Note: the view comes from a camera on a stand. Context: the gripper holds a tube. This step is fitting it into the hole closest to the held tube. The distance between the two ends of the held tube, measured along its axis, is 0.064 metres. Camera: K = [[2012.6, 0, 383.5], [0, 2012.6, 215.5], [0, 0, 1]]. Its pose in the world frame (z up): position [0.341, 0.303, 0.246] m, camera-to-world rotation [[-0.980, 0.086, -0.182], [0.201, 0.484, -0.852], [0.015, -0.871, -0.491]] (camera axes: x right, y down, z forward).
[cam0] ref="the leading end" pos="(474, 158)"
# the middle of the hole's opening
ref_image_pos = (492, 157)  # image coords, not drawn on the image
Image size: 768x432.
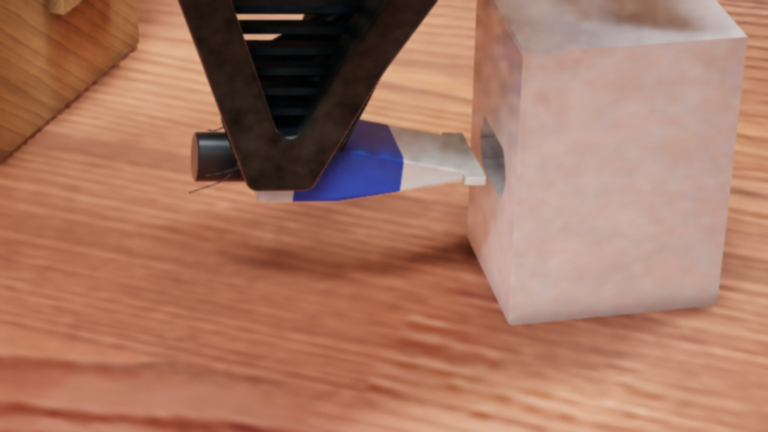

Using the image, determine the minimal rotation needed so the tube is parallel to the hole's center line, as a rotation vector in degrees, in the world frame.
[0, 6, -1]

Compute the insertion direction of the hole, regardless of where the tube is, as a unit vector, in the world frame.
[-1.00, 0.00, 0.00]

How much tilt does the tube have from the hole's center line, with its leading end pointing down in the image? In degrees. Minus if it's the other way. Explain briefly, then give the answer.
Leading end at (474, 158)
50 mm back along its center line: (257, 157)
If it were straight, that would be at (256, 176)
The difference has a component of 19.0 px up in the image
At about 4.51 px/mm, that's 19.0 / 4.51 = 4.2 mm
Its back end leans asin(4.2 / 50) = 5° that way, so its leading end points down in the image
Answer: 5

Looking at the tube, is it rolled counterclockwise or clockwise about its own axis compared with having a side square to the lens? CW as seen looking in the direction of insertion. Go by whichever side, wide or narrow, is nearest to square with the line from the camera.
Clockwise

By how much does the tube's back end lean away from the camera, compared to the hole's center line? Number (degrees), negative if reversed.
-3

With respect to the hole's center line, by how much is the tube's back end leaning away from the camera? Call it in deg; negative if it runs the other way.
-3
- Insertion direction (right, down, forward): [0.98, -0.09, 0.18]
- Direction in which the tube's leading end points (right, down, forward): [0.97, 0.00, 0.24]
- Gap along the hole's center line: 4.3 mm
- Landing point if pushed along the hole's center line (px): (492, 157)
